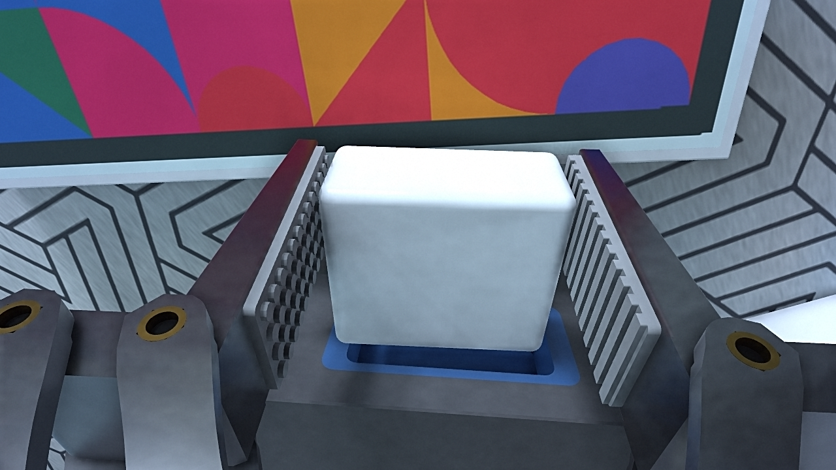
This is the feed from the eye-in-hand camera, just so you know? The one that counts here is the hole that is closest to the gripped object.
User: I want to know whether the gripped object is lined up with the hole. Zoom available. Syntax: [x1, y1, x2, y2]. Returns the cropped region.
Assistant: [220, 0, 660, 440]
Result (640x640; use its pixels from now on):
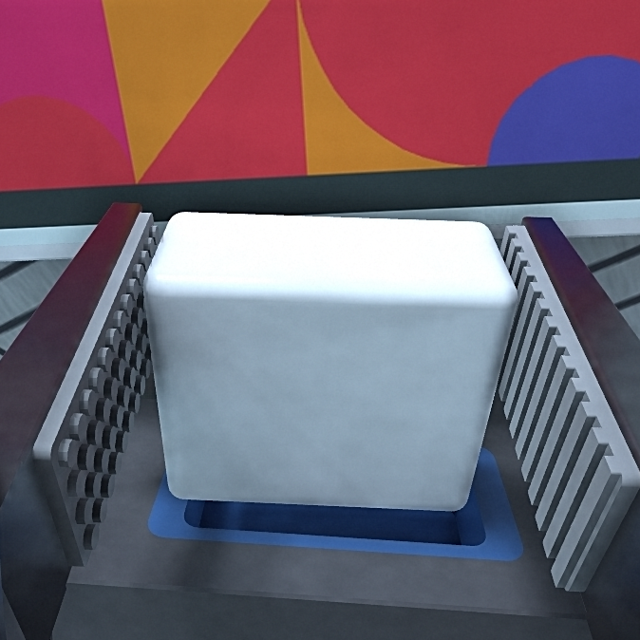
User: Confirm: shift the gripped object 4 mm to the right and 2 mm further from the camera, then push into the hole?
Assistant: Not yet. Tilt the gripped object's tail end 6.3° further from the camera, pivoting on its leading end. Then make that move, and slide it straight in.
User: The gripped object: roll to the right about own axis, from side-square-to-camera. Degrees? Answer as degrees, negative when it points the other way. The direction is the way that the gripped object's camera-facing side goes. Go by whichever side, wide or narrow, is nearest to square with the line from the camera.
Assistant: 1.9
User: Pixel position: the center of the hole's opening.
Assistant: (333, 486)
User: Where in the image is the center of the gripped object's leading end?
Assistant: (317, 462)
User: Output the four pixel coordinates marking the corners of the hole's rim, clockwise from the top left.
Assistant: (205, 437), (464, 453), (489, 547), (180, 526)
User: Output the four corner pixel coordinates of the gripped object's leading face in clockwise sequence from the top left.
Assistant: (190, 416), (445, 427), (464, 516), (169, 503)
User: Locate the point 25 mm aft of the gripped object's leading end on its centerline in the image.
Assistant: (322, 367)
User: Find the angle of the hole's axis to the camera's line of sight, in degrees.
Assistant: 48.7
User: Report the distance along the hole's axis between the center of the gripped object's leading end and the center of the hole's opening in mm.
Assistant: 8 mm
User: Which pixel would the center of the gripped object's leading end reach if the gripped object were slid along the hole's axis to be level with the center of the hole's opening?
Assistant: (315, 492)
